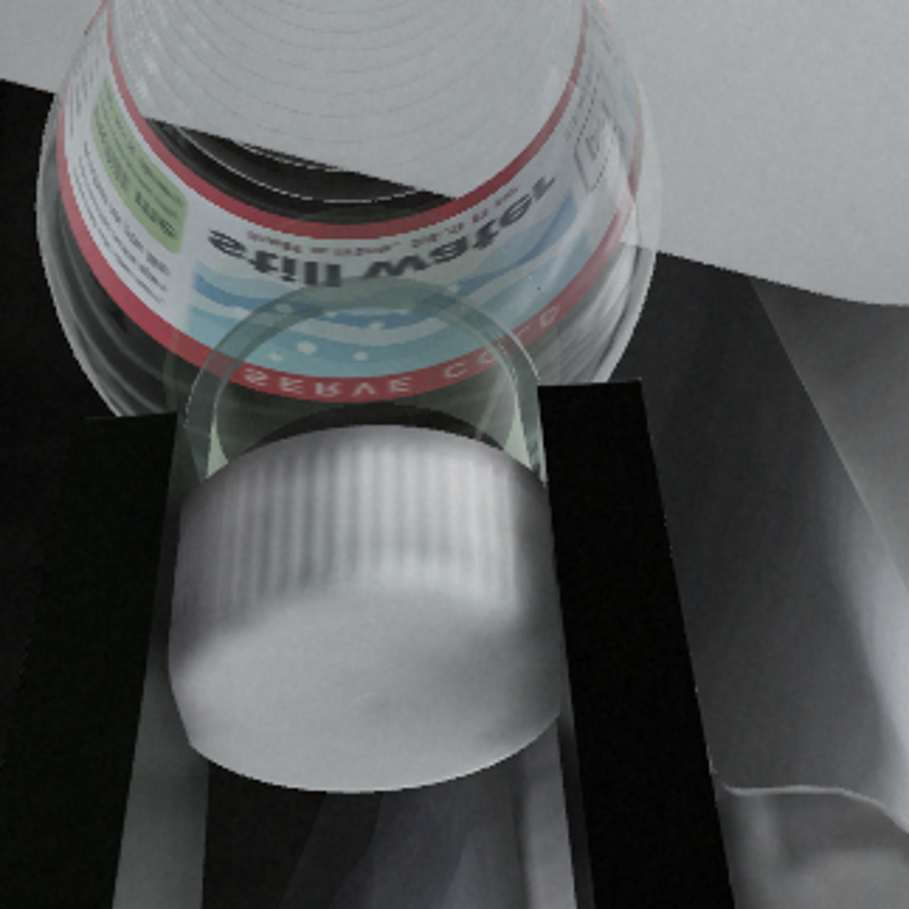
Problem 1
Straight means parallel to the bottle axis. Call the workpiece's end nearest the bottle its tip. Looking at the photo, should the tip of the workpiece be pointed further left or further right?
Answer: It should be pointed further left.
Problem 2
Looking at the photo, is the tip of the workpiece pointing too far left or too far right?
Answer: It's pointing too far right.
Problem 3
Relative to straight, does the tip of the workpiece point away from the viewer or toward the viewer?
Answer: toward
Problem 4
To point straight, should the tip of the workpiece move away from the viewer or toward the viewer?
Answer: away
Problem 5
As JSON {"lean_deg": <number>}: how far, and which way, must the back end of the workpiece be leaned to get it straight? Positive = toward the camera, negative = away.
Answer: {"lean_deg": 14.6}
